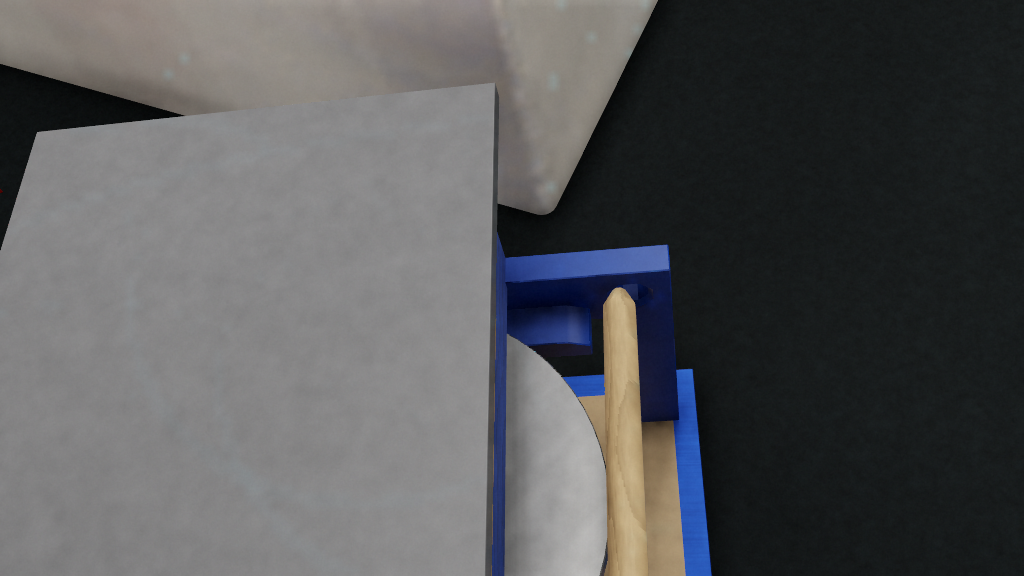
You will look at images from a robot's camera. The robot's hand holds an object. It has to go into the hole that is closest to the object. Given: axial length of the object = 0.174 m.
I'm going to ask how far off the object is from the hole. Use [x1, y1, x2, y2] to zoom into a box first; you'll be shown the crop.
[560, 230, 760, 430]
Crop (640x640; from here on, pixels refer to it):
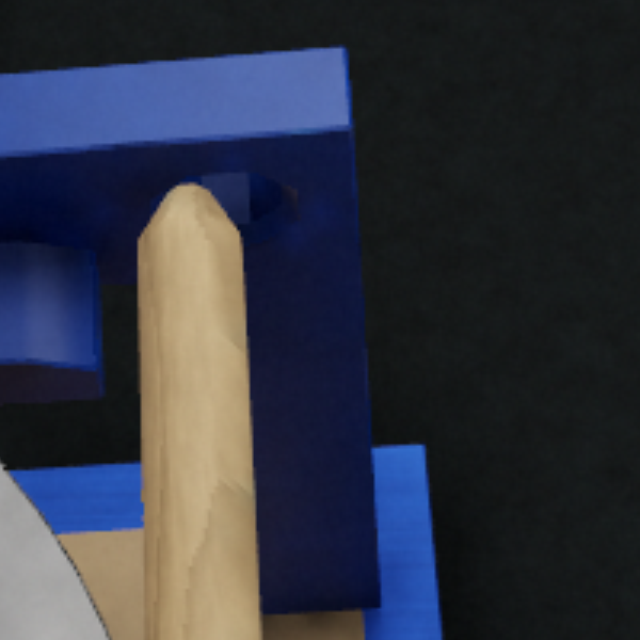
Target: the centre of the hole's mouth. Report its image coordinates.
[224, 209]
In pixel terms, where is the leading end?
[188, 196]
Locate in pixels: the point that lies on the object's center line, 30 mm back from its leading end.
[198, 492]
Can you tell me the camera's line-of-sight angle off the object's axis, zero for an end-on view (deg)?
46 degrees
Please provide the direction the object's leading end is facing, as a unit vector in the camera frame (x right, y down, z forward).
[0.05, -0.72, 0.69]
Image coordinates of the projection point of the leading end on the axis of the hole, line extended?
[226, 237]
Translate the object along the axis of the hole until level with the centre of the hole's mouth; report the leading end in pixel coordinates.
[187, 168]
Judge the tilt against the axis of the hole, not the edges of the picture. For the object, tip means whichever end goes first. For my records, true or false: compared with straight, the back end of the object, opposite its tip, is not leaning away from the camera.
True
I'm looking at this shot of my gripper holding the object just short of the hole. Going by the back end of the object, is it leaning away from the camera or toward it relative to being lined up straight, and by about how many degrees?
Toward the camera, 14°
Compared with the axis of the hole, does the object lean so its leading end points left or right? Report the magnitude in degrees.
Right, 1 degree
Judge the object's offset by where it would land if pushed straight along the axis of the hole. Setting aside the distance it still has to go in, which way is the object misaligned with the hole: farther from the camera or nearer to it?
Nearer
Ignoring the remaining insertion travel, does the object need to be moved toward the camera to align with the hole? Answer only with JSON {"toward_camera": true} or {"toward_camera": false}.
{"toward_camera": false}
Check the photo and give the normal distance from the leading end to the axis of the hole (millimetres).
7.6 mm
